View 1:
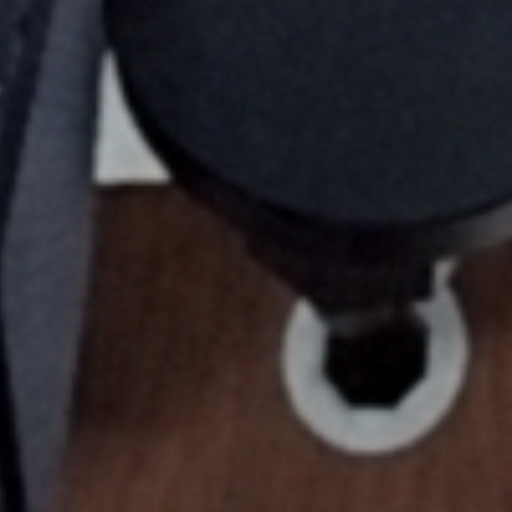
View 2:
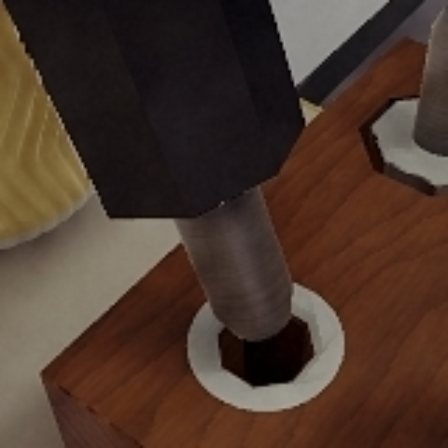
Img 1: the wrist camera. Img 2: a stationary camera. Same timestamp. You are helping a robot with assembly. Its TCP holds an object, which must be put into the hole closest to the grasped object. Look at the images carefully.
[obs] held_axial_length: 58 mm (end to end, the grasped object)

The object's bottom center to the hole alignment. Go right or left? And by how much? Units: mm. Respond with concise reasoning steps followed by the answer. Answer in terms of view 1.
Bottom at [348, 301], hole at [373, 346]
Gap along the axis ≈ 6.8 mm
Pushed straight in, it lands at [368, 330]
Its miss has a component of 3.1 px left
Scale that way ≈ 8.99 px/mm
Offset = 3.1 / 8.99 = 0.3 mm
Final answer: Right, 0.3 mm

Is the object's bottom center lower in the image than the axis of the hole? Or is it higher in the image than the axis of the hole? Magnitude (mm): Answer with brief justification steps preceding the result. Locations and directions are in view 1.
Bottom at [348, 301], hole at [373, 346]
Gap along the axis ≈ 6.8 mm
Pushed straight in, it lands at [368, 330]
Its miss has a component of 17.4 px up in the image
Scale that way ≈ 9.63 px/mm
Offset = 17.4 / 9.63 = 1.8 mm
Final answer: Higher, 1.8 mm

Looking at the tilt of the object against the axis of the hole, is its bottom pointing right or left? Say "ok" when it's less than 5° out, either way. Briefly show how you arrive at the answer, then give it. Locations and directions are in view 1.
Bottom at [348, 301]
50 mm back along its center line: [361, 27]
If it were straight, that would be at [159, 31]
The difference has a component of 194.8 px right
At about 11.81 px/mm, that's 194.8 / 11.81 = 16.5 mm
Its rear end leans asin(16.5 / 50) = 19° that way, so its bottom points left
Final answer: Left
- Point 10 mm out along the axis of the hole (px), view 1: [343, 305]
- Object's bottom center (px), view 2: [261, 319]
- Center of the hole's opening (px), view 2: [265, 340]
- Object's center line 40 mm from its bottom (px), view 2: [142, 15]
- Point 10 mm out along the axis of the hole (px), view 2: [265, 291]
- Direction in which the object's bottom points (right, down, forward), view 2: [0.26, 0.81, 0.52]
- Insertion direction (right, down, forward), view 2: [-0.03, 0.73, 0.69]
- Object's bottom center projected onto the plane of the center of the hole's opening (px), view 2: [262, 352]

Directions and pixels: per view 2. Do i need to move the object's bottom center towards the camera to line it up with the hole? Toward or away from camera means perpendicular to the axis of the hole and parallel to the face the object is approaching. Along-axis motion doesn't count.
No

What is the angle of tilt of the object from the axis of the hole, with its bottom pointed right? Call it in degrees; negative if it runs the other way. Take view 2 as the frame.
16
